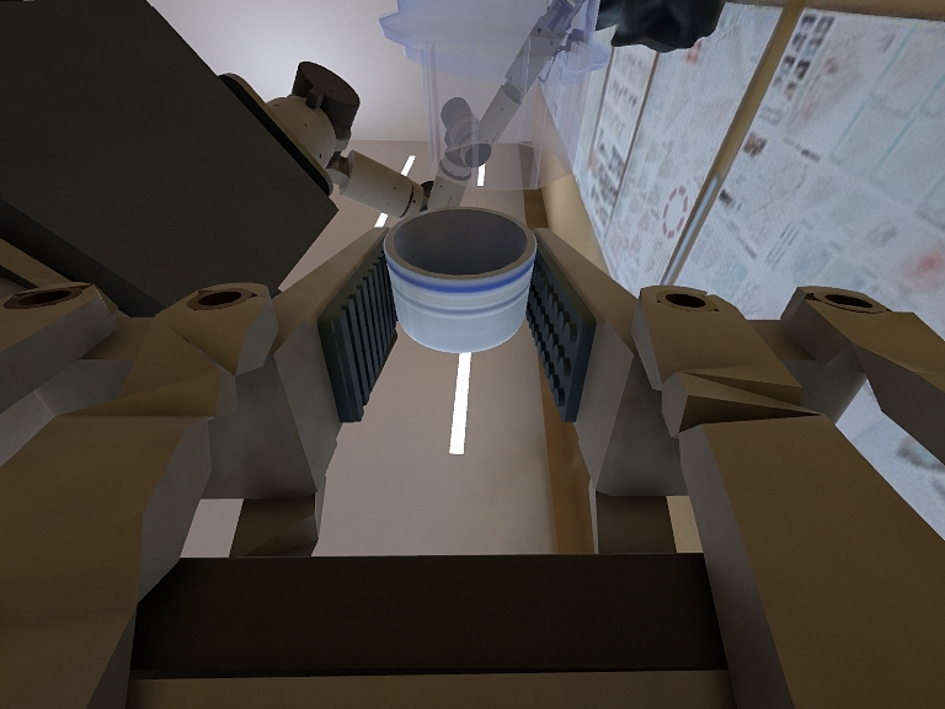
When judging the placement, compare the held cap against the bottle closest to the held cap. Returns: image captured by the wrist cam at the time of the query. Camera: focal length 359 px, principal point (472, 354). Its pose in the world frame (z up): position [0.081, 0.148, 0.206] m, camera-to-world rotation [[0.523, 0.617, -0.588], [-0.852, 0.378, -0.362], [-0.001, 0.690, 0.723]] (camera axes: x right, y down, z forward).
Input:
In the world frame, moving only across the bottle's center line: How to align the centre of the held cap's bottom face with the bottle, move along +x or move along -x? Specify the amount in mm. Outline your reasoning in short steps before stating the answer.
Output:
Move right ≈ 8.1 mm, along [0.54, -0.84, 0.00]
Move farther from the camera ≈ 2.2 mm, along [-0.84, -0.54, 0.00]
x: 8.1 × 0.54 + 2.2 × -0.84 = 2.5 mm
So: +x, 2.5 mm

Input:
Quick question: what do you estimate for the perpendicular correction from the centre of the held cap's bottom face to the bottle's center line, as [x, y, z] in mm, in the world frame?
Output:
[2.5, -8.0, 0.0]

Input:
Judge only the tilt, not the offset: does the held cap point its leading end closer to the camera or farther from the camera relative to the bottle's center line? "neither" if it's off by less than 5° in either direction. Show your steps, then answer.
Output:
Leading end at (460, 237)
20 mm back along its center line: (461, 309)
If it were straight, that would be at (462, 308)
The difference has a component of 0.8 px closer to the camera
At about 2.43 px/mm, that's 0.8 / 2.43 = 0.3 mm
Its rear end leans asin(0.3 / 20) = 1° that way, so its leading end points farther from the camera
So: neither

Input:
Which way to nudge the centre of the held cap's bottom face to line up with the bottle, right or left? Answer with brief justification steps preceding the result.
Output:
Leading end at (460, 237), bottle at (500, 162)
Gap along the axis ≈ 14.8 mm
Pushed straight on, it lands at (458, 166)
Its miss has a component of 41.5 px left
Scale that way ≈ 5.15 px/mm
Offset = 41.5 / 5.15 = 8.1 mm
So: Right

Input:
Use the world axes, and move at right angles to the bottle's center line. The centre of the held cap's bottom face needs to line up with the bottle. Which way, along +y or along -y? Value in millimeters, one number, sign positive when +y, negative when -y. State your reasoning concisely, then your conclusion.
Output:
Move right ≈ 8.1 mm, along [0.54, -0.84, 0.00]
Move farther from the camera ≈ 2.2 mm, along [-0.84, -0.54, 0.00]
y: 8.1 × -0.84 + 2.2 × -0.54 = -8.0 mm
So: -8.0

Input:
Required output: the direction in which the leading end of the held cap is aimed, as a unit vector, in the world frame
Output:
[-0.01, -0.02, -1.00]

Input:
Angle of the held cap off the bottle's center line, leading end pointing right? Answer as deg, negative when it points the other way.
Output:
1

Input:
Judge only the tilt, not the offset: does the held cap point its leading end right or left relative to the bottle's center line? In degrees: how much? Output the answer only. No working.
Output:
Right, 1°

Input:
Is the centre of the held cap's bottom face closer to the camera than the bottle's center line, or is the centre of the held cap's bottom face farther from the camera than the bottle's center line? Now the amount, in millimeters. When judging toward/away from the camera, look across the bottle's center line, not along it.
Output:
Closer, 2.2 mm

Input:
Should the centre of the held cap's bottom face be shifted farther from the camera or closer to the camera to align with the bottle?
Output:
Farther

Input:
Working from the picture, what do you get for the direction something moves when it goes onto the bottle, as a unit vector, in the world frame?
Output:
[0.00, 0.00, -1.00]

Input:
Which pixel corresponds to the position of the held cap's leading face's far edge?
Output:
(463, 205)

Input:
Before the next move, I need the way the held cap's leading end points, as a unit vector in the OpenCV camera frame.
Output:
[0.01, -0.70, -0.71]

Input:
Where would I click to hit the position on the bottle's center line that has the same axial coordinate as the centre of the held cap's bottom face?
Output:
(496, 233)
